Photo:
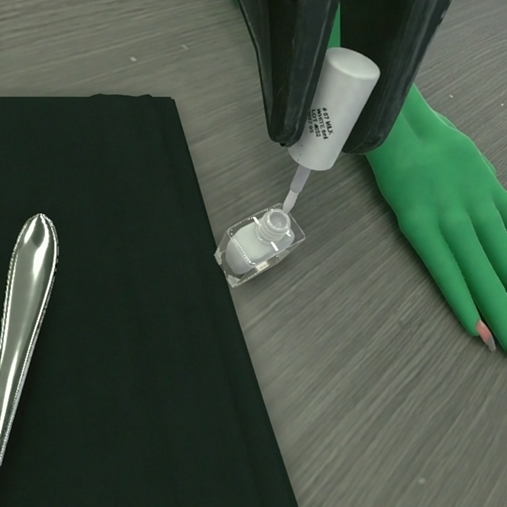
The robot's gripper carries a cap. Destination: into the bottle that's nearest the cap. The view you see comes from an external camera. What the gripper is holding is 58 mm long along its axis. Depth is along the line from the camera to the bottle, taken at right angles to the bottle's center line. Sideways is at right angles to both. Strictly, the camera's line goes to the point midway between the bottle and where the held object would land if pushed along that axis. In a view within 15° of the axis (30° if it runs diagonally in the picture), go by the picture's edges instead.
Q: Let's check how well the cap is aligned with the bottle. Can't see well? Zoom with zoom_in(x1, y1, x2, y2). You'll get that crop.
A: zoom_in(230, 140, 340, 250)
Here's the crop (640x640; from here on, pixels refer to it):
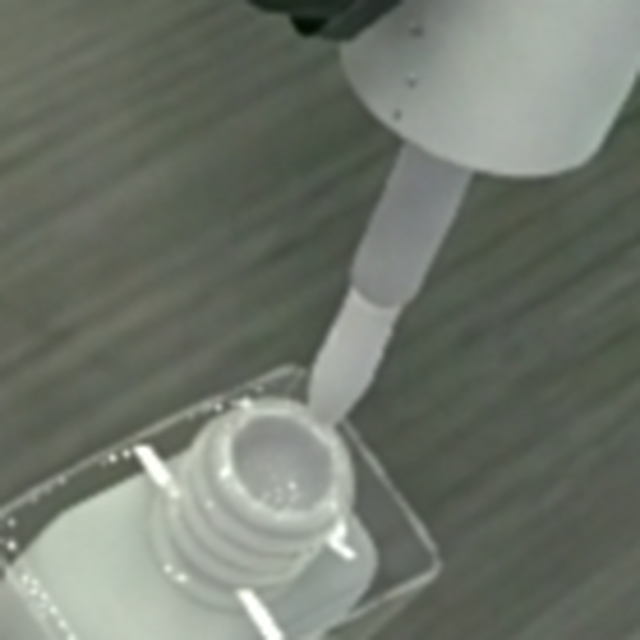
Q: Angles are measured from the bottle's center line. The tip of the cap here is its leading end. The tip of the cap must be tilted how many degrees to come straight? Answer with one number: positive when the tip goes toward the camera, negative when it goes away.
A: -11°
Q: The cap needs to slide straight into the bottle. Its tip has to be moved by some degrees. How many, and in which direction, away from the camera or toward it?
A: 11 degrees, away from the camera.
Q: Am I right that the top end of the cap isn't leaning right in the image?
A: Yes
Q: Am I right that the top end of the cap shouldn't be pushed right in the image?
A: No
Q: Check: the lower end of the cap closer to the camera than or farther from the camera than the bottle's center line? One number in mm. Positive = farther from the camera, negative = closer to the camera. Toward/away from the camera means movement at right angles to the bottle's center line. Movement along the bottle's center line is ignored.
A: 0
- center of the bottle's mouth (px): [284, 461]
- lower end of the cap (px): [322, 416]
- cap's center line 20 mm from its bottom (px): [428, 181]
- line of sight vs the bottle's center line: 35 degrees
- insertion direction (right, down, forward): [-0.29, 0.37, 0.88]
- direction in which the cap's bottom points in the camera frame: [-0.25, 0.60, 0.76]
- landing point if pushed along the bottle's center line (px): [287, 461]
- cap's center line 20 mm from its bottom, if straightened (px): [451, 252]
